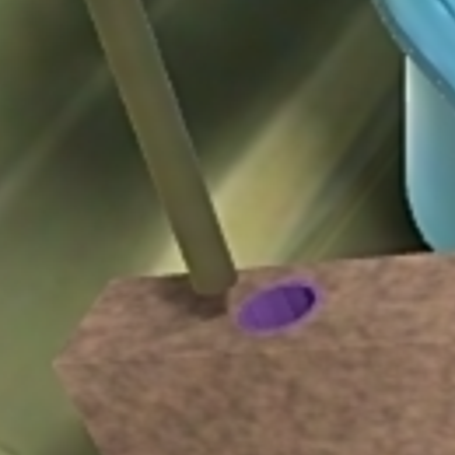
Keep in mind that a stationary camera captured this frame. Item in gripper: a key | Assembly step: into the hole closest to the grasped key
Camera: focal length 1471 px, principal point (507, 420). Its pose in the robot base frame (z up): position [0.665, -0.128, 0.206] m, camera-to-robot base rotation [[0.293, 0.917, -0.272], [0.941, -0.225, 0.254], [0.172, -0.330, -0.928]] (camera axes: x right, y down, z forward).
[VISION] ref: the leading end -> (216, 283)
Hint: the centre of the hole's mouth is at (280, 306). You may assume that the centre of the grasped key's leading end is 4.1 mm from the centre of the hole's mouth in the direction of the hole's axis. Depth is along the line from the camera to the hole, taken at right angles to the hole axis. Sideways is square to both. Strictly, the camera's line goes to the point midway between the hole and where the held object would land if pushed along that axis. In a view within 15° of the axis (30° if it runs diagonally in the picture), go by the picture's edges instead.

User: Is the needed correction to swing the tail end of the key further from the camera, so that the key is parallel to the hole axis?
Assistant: no

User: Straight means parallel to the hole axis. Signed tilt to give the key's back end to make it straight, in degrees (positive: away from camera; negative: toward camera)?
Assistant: -2°

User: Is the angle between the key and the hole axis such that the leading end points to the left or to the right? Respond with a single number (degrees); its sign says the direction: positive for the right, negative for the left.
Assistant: -3

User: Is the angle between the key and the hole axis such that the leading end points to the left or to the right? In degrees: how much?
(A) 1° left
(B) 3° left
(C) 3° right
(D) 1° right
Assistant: B

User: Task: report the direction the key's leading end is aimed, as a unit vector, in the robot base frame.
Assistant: [0.63, 0.16, -0.76]

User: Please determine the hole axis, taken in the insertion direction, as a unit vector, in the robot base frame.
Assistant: [0.60, 0.21, -0.78]

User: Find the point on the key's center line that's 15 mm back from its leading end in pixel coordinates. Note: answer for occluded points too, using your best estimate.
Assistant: (164, 143)

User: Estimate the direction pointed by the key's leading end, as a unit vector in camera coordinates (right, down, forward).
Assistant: [0.20, 0.79, 0.57]

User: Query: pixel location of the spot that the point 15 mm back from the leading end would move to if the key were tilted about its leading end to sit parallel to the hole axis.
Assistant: (157, 149)

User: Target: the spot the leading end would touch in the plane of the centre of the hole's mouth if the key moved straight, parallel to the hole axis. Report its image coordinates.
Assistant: (231, 316)
